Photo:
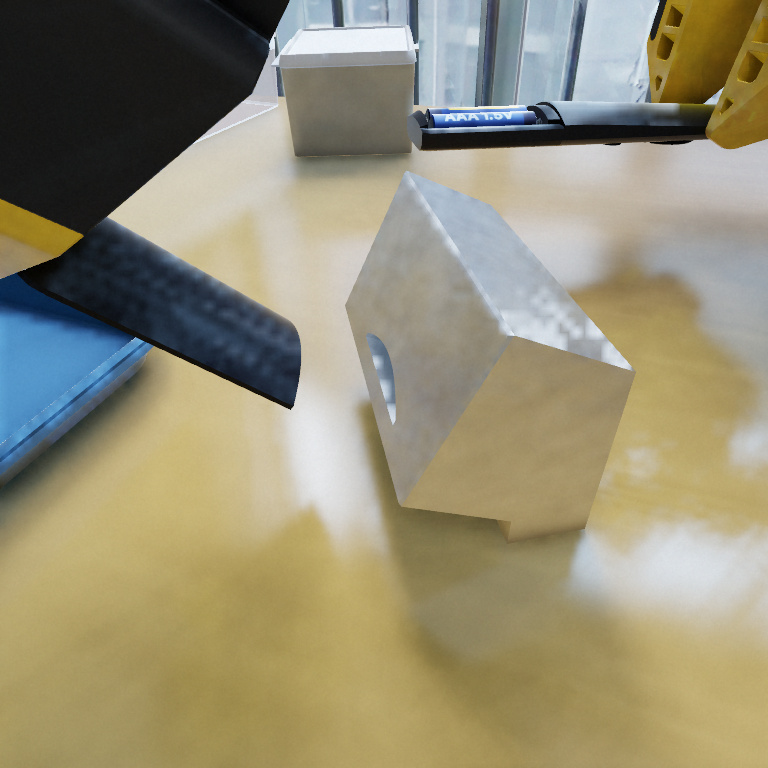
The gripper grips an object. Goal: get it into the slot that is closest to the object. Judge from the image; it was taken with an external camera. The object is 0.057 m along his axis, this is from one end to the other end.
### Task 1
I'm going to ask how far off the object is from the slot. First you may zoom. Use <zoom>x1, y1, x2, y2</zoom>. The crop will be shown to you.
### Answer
<zoom>30, 110, 480, 560</zoom>
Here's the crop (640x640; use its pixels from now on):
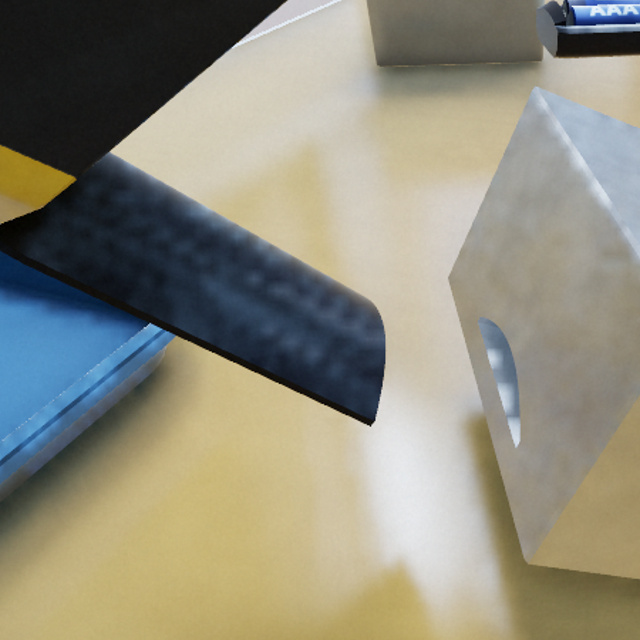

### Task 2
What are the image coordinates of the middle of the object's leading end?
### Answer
(374, 344)

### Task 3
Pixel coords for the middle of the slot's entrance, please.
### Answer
(502, 364)

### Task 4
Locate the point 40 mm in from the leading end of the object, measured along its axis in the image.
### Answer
(144, 222)

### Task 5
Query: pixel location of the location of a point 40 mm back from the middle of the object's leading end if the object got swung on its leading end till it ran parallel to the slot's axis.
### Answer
(120, 283)

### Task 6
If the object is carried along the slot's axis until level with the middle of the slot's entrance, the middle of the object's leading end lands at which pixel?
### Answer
(498, 374)

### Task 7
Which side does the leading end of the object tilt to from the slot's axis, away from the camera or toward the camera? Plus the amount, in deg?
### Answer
away, 8°

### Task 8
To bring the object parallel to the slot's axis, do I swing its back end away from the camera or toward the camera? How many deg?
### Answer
away, 8°

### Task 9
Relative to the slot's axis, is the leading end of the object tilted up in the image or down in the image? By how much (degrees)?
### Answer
down, 14°
